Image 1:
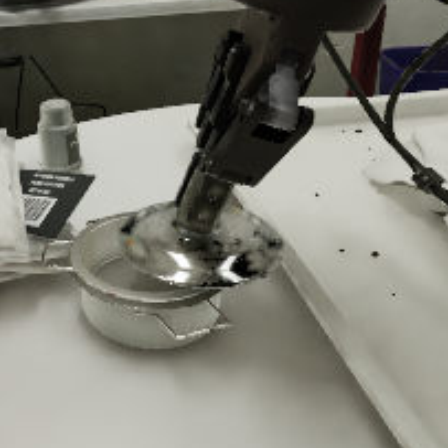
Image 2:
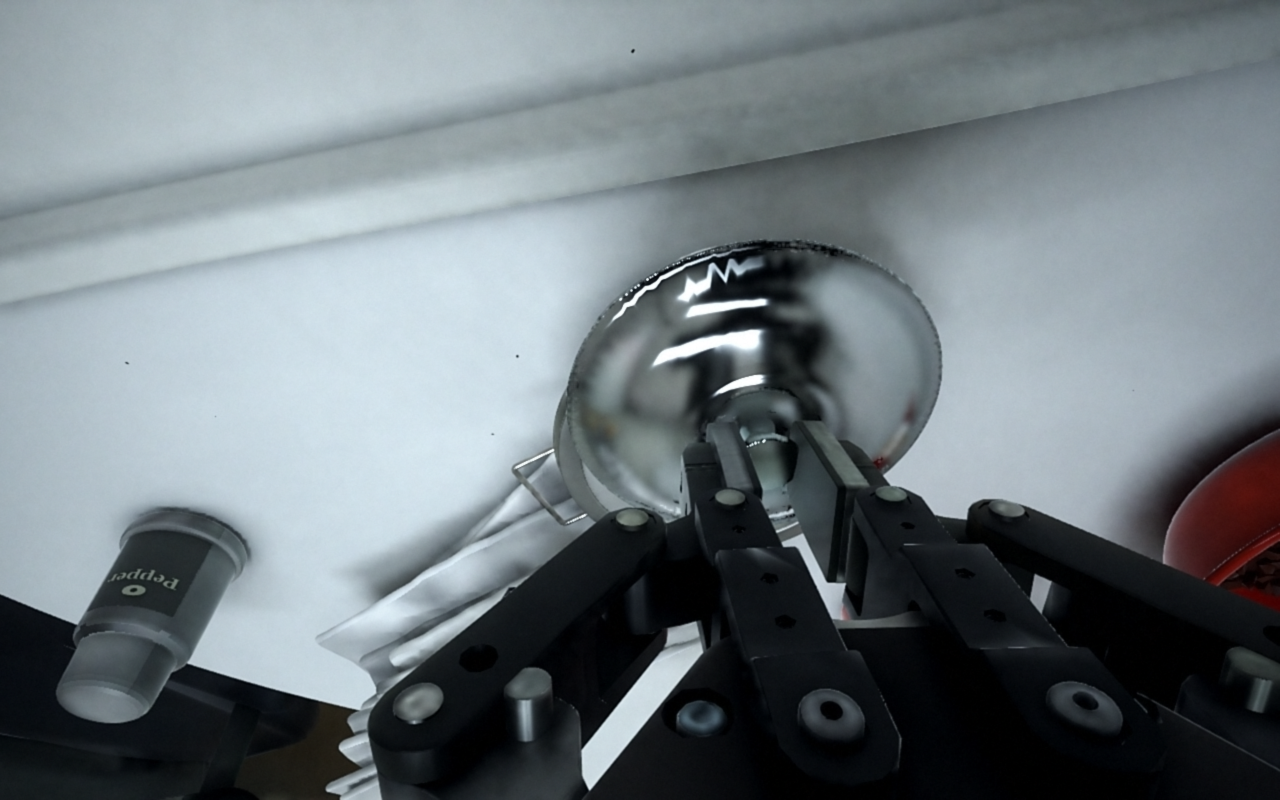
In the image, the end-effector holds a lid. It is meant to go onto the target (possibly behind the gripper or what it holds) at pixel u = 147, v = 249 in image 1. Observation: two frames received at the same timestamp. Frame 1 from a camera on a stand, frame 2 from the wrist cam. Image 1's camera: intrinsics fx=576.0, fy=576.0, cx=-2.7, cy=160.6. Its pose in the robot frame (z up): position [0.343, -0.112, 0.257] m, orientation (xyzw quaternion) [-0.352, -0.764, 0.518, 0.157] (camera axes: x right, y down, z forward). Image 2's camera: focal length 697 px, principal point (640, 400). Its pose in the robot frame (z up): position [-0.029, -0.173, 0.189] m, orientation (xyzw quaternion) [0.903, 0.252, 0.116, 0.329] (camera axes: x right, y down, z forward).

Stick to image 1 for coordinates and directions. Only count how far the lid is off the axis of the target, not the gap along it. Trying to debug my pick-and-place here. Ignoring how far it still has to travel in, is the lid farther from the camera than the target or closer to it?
Closer

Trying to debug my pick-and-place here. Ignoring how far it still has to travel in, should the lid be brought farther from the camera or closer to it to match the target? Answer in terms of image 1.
Farther

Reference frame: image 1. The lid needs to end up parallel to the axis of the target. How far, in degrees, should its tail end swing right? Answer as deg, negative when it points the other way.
-1

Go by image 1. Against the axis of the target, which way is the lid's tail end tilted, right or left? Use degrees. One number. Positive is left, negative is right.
-1

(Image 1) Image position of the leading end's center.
(196, 239)

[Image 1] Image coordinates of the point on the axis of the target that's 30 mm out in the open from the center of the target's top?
(146, 208)

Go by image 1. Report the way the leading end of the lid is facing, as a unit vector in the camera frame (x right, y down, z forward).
[0.11, 0.90, 0.41]

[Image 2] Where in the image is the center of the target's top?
(723, 456)

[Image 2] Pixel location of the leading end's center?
(752, 407)

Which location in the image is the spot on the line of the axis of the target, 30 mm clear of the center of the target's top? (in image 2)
(738, 536)

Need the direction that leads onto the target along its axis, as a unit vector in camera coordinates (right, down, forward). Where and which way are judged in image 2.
[-0.04, -0.65, 0.76]

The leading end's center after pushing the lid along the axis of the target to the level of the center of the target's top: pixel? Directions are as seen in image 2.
(745, 381)

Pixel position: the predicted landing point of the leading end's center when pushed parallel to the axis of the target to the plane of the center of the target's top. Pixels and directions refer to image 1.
(195, 254)
